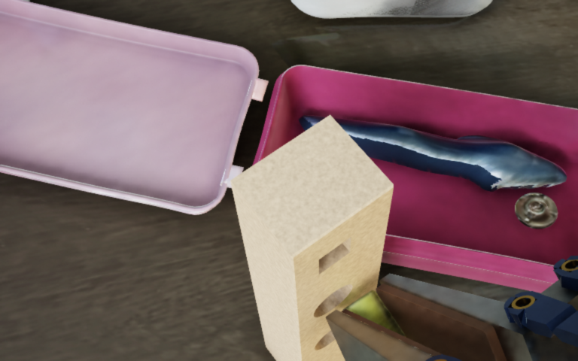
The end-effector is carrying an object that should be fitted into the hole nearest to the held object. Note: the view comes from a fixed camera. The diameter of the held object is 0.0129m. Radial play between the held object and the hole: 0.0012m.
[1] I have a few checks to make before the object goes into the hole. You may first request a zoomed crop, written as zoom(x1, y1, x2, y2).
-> zoom(290, 220, 430, 360)
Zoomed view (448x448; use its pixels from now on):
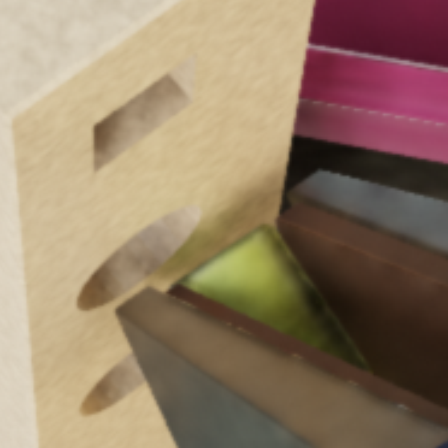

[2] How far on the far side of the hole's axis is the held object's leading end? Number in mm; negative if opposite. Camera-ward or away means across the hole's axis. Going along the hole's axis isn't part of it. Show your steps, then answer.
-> Leading end at (215, 253), hole at (139, 258)
Gap along the axis ≈ 2.3 mm
Pushed straight in, it lands at (201, 236)
Its miss has a component of 22.7 px farther from the camera
Scale that way ≈ 2.56 px/mm
Offset = 22.7 / 2.56 = 8.9 mm
Answer: +8.9

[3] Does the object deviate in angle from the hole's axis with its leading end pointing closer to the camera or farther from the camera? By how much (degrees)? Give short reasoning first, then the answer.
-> If it were straight, the object would be seen about 76° from end-on
It's seen about 91° from end-on
Its rear end leans 91 - 76 = 15° farther from the camera, so its leading end points closer to the camera
Answer: closer, 15 degrees
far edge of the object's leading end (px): (215, 252)
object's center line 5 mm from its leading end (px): (244, 296)
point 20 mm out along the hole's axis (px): (270, 420)
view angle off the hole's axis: 75 degrees
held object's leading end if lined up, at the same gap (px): (153, 276)
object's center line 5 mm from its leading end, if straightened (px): (247, 292)
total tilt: 16 degrees
